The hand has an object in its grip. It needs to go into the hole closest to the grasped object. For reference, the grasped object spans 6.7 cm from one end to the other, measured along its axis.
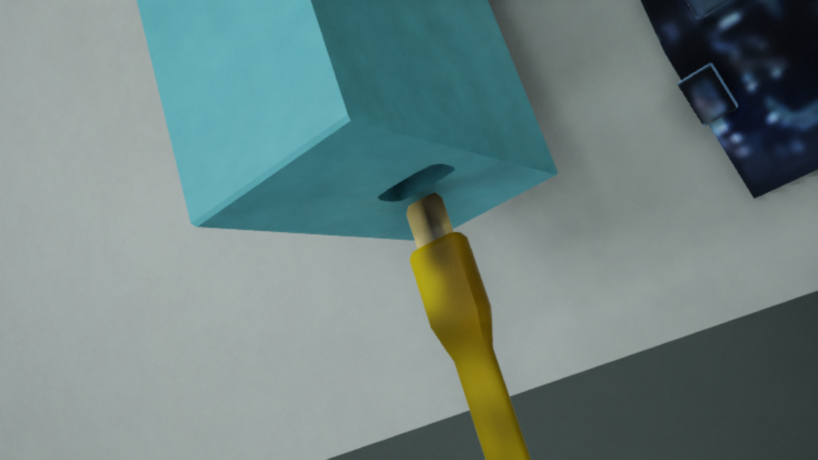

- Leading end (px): (422, 200)
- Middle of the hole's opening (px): (416, 183)
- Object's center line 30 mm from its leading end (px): (487, 396)
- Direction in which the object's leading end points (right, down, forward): [-0.29, -0.91, 0.28]
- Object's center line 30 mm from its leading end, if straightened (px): (489, 396)
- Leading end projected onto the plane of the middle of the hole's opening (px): (419, 193)

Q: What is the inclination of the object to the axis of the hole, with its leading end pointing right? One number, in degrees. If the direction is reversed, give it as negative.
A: 1

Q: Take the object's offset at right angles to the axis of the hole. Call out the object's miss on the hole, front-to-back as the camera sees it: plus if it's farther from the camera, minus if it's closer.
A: +4.8 mm

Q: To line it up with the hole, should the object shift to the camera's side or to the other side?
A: the camera's side
